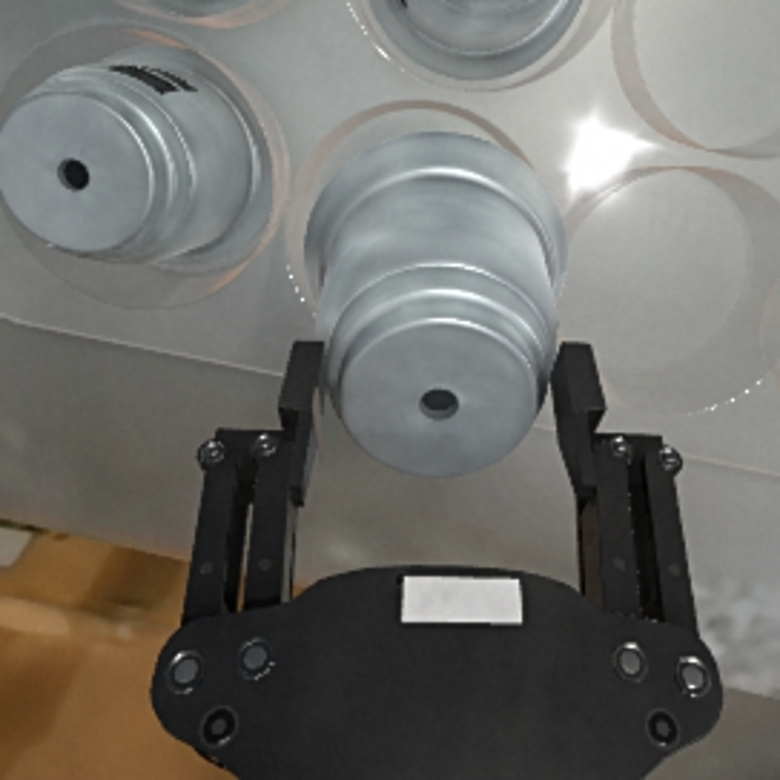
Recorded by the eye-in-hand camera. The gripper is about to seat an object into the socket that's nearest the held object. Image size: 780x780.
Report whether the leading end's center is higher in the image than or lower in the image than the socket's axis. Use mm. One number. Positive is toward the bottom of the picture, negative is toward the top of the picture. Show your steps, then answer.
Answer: Leading end at (436, 261), socket at (418, 239)
Gap along the axis ≈ 19.2 mm
Pushed straight in, it lands at (436, 251)
Its miss has a component of 12.2 px toward the bottom of the picture
Scale that way ≈ 2.6 px/mm
Offset = 12.2 / 2.6 = 4.7 mm
So: 4.7
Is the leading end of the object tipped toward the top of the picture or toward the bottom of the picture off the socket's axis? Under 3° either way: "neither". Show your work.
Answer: Leading end at (436, 261)
50 mm back along its center line: (437, 335)
If it were straight, that would be at (436, 298)
The difference has a component of 38.5 px toward the bottom of the picture
At about 3.39 px/mm, that's 38.5 / 3.39 = 11.4 mm
Its back end leans asin(11.4 / 50) = 13° that way, so its leading end points toward the top of the picture
So: Up
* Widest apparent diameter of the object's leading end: 261 px
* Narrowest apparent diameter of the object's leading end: 237 px
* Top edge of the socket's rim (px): (415, 98)
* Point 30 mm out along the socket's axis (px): (415, 254)
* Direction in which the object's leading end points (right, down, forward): [-0.03, -0.50, 0.87]
